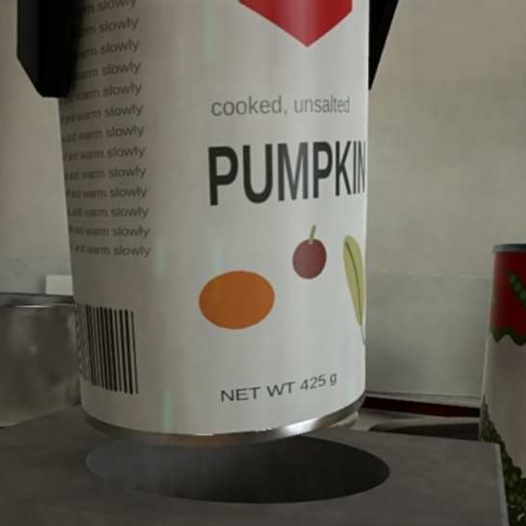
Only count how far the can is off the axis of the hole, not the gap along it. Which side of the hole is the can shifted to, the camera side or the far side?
The far side, 2.2 mm.
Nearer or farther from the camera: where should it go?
nearer
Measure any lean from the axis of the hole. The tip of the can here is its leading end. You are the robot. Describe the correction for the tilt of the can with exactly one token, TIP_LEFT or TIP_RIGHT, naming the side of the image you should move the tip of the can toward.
TIP_LEFT
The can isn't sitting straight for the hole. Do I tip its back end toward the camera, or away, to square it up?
Away
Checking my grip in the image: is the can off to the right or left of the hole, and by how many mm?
Left, 4.3 mm
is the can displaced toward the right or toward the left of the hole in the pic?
toward the left
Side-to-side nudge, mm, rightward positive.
4.3 mm
